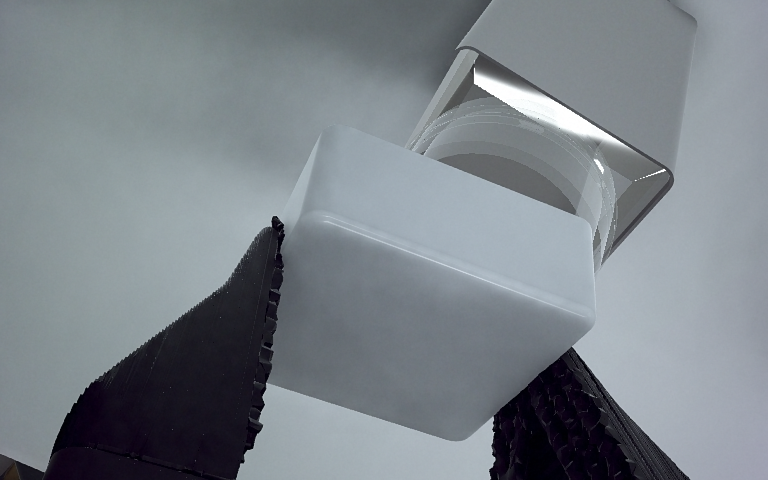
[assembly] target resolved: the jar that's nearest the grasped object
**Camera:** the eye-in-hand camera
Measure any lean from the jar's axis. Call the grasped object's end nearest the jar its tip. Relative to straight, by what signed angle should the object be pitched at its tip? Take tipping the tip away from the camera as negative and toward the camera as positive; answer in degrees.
-9°
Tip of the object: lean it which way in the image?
Right
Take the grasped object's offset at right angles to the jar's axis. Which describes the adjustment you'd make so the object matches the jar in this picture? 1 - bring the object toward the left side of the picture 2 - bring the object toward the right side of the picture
2
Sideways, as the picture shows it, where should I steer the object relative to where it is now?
Further right
